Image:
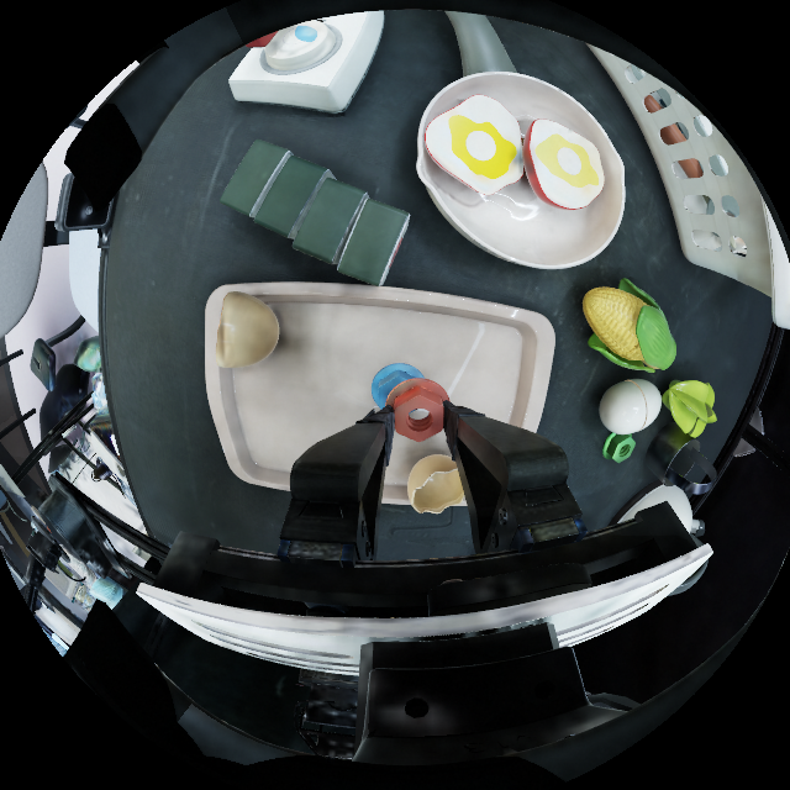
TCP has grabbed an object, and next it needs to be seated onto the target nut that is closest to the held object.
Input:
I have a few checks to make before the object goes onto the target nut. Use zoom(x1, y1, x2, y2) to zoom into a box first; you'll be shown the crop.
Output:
zoom(370, 320, 510, 460)
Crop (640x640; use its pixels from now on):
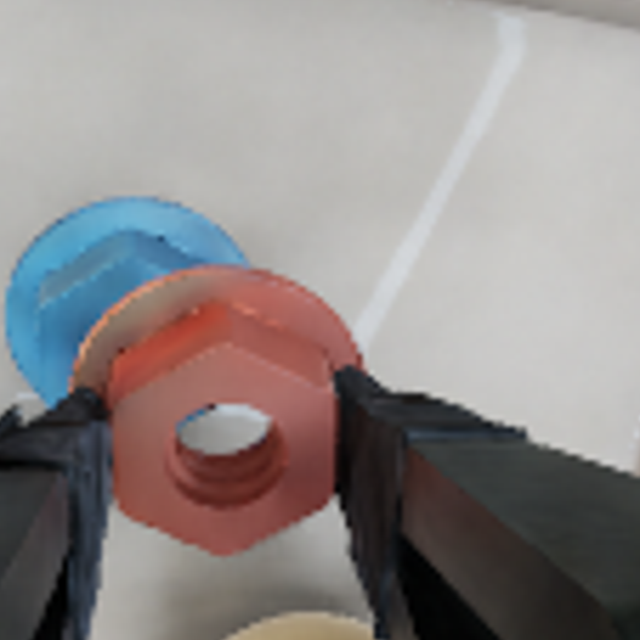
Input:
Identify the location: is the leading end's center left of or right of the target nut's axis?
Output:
Right
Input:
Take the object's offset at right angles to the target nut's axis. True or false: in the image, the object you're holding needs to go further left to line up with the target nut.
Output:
True
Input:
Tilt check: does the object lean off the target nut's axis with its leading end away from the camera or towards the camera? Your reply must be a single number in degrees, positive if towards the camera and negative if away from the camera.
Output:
+2
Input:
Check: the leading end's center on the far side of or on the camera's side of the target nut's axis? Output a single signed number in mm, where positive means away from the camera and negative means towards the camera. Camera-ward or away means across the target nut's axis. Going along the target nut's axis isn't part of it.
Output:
-0.8
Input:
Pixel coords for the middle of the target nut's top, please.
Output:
(133,357)
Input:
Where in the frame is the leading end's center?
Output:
(218,398)
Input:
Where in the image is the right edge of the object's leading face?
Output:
(367,387)
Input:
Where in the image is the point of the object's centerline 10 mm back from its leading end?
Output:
(223,442)
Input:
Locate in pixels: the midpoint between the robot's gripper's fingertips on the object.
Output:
(218,412)
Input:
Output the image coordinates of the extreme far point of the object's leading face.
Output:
(226,521)
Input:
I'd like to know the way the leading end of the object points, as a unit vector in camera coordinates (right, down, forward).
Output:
[0.02, -0.44, 0.90]
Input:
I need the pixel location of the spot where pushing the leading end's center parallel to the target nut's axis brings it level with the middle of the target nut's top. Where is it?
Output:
(210,345)
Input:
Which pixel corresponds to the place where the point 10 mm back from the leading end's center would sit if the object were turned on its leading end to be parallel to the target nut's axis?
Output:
(224,440)
